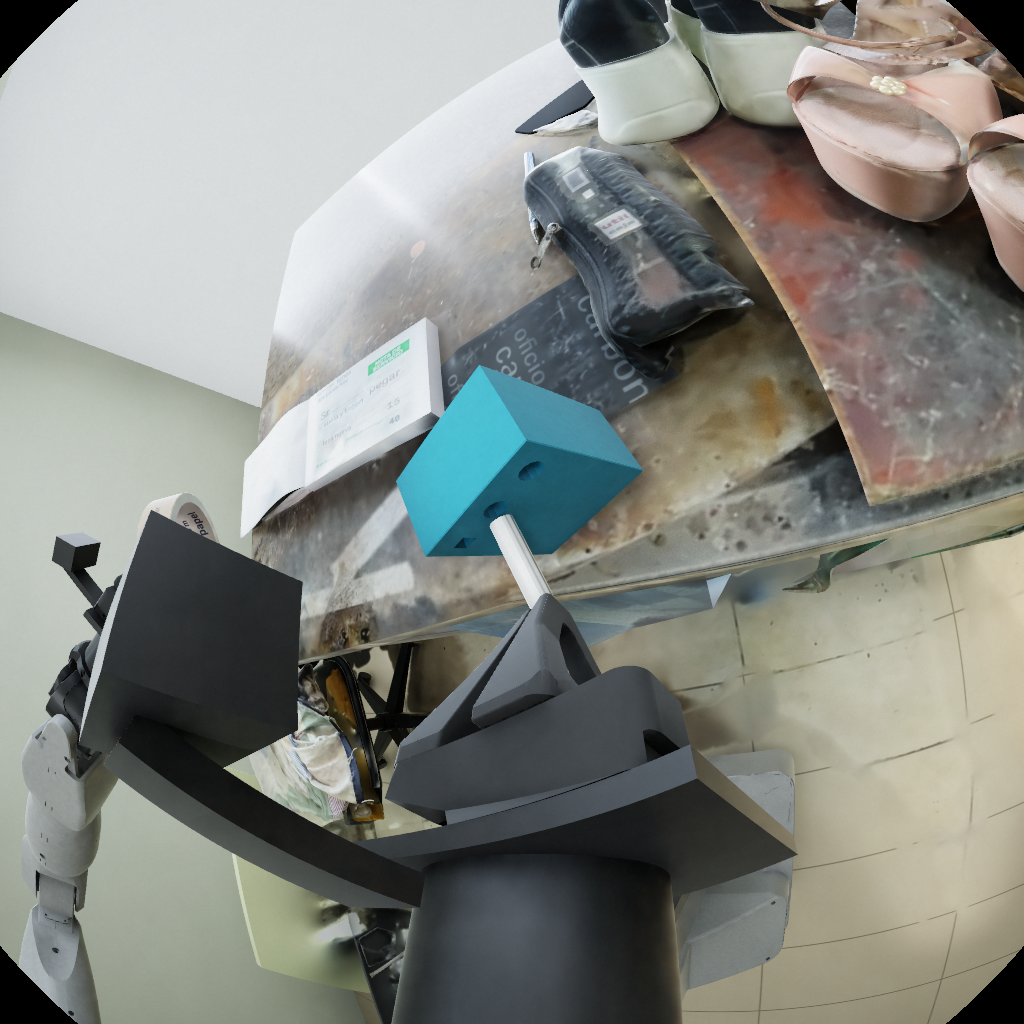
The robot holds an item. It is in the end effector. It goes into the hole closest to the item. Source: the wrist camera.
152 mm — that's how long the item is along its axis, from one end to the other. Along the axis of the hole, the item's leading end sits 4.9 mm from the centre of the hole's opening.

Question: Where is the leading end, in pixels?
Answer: (501, 521)
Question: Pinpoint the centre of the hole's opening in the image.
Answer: (495, 509)
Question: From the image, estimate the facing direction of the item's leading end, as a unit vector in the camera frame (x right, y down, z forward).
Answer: [-0.43, -0.82, 0.38]
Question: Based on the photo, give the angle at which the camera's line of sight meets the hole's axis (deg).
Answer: 62
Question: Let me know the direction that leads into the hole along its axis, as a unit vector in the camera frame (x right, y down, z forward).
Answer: [-0.42, -0.79, 0.46]
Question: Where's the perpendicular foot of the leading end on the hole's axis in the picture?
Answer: (501, 519)
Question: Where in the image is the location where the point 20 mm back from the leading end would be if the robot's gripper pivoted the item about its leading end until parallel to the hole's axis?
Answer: (522, 563)
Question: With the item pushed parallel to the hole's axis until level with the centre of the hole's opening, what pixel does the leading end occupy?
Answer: (496, 511)
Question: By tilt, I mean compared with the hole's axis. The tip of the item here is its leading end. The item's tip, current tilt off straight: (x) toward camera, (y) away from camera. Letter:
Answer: x
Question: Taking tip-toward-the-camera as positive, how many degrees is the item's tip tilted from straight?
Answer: 5 degrees
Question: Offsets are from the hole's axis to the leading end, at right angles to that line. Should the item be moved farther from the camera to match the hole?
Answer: No
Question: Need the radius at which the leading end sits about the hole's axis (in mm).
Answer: 1.9
